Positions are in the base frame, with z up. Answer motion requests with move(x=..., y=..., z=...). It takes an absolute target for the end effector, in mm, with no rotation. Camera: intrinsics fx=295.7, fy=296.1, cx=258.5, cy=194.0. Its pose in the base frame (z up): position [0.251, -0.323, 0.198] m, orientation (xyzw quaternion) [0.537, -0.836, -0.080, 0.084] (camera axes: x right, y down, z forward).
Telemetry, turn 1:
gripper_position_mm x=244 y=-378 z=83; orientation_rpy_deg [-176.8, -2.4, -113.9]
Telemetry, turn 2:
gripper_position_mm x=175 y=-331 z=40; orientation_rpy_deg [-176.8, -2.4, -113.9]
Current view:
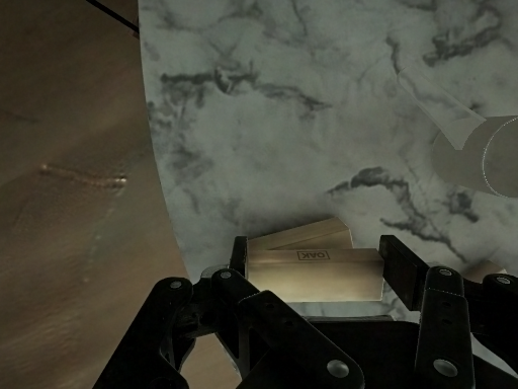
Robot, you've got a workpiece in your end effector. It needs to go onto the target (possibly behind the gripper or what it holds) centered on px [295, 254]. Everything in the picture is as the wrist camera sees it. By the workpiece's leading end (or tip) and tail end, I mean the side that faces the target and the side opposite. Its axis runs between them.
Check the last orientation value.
[-176.8, -2.4, -113.9]
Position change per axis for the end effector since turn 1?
x=-69 y=47 z=-43
